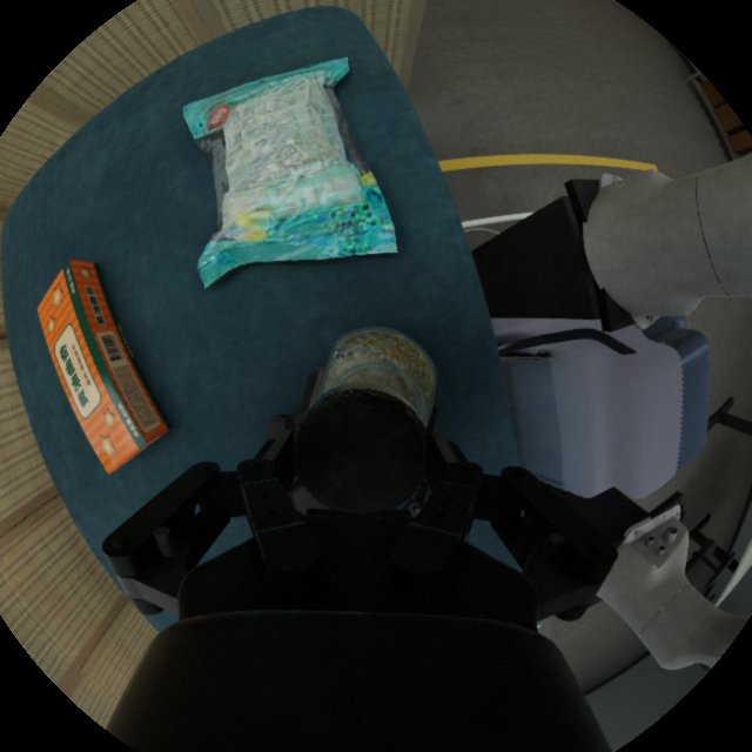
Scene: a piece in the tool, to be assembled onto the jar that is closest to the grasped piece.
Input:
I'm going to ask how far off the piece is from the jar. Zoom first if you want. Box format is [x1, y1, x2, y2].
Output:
[240, 280, 500, 540]
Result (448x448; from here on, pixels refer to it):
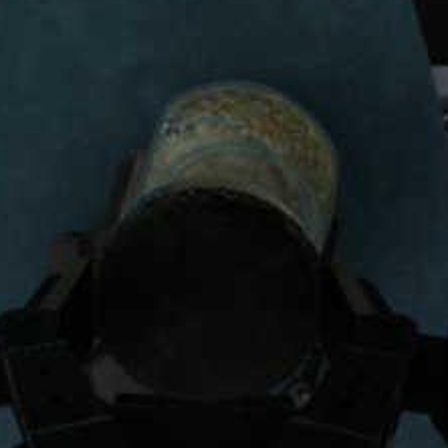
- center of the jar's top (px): [233, 236]
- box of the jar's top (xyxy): [144, 147, 322, 317]
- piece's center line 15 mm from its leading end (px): [208, 303]
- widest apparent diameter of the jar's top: 179 px
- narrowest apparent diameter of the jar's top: 169 px
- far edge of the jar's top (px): [235, 317]
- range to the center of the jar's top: 17.6 cm
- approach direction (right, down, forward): [-0.03, -0.18, 0.98]
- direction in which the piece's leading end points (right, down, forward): [-0.03, -0.14, 0.99]
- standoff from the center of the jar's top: 22.7 mm
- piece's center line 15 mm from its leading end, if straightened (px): [208, 305]
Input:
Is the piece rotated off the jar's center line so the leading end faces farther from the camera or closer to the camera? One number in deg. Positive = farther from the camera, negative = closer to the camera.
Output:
+2
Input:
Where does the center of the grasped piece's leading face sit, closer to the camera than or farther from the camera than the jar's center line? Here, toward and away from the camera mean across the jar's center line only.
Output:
farther
